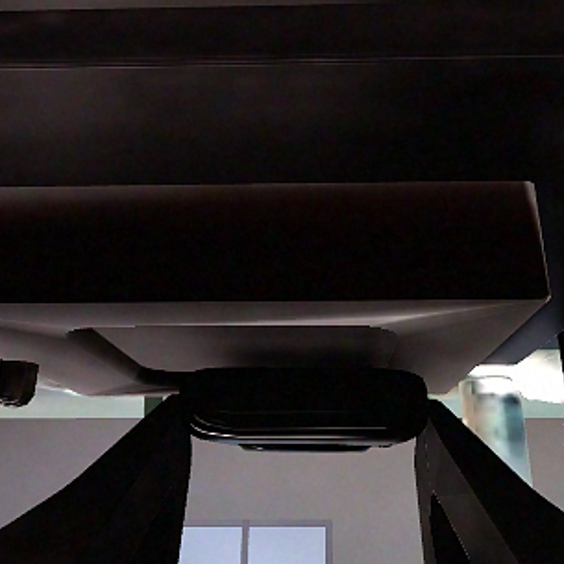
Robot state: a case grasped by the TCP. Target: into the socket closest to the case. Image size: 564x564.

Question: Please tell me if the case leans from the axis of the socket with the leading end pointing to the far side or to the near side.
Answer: near side
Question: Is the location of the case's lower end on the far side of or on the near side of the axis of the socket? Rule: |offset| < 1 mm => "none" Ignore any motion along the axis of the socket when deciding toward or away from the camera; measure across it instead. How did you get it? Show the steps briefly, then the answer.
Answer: Leading end at (305, 382), socket at (245, 363)
Gap along the axis ≈ 2.0 mm
Pushed straight in, it lands at (305, 371)
Its miss has a component of 7.4 px to the far side
Scale that way ≈ 1.08 px/mm
Offset = 7.4 / 1.08 = 6.9 mm
Answer: far side
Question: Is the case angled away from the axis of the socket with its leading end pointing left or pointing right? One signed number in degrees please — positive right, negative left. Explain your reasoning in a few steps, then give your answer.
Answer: Leading end at (305, 382)
10 mm back along its center line: (304, 442)
If it were straight, that would be at (305, 442)
The difference has a component of 0.6 px left
At about 5.84 px/mm, that's 0.6 / 5.84 = 0.1 mm
Its rear end leans asin(0.1 / 10) = 1° that way, so its leading end points right
Answer: 1
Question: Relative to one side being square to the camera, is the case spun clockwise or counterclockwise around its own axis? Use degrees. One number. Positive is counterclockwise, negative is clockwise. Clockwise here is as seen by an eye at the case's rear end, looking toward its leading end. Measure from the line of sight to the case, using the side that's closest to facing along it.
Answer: 2
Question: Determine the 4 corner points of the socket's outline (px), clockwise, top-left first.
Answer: (46, 327), (404, 324), (377, 387), (142, 388)
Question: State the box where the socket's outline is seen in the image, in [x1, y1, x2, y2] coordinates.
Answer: [46, 324, 404, 388]
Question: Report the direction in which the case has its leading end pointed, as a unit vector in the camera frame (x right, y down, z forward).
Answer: [0.01, -0.94, 0.35]
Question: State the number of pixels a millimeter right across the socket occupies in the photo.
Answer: 6.0
